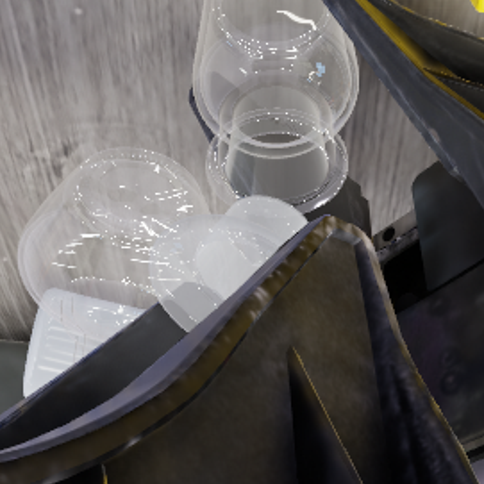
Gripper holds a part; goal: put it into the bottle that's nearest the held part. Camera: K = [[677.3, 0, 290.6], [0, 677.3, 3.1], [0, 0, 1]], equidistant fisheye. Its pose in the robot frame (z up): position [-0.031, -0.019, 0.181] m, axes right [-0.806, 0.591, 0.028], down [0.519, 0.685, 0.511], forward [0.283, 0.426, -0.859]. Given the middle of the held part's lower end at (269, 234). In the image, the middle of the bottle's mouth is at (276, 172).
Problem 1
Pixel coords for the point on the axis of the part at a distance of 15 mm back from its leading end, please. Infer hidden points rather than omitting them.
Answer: (245, 276)

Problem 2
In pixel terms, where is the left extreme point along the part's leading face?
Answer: (225, 224)

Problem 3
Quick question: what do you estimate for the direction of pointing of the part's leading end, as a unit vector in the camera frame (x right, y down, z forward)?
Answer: [0.31, -0.32, 0.89]

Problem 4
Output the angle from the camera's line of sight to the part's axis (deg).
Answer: 43.5°

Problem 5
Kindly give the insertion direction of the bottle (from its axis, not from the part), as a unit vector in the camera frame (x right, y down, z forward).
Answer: [-0.03, -0.51, 0.86]

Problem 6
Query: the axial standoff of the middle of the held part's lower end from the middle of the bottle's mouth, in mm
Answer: 12.3 mm

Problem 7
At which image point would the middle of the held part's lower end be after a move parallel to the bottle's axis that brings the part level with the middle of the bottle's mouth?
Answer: (269, 194)

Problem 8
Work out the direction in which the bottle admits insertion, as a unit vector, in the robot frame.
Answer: [0.00, 0.00, -1.00]

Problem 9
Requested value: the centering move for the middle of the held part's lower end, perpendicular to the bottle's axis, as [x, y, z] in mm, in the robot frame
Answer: [-6.0, -5.0, 0.0]

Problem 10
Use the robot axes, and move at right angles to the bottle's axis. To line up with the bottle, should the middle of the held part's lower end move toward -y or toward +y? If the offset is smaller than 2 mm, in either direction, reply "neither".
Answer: -y

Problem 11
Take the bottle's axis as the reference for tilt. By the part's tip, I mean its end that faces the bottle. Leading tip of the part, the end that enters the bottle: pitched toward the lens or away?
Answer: Away

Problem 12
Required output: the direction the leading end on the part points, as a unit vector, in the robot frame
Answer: [-0.16, 0.34, -0.92]

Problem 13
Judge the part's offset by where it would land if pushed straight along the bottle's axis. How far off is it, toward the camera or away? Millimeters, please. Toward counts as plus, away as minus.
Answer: -7.6 mm

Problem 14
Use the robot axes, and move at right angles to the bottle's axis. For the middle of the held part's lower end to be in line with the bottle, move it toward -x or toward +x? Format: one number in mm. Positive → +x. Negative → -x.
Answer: -6.0

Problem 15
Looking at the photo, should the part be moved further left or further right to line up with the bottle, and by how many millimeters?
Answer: Further right, 1.8 mm

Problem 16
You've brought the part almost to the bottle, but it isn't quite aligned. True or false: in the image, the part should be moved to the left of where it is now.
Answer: False
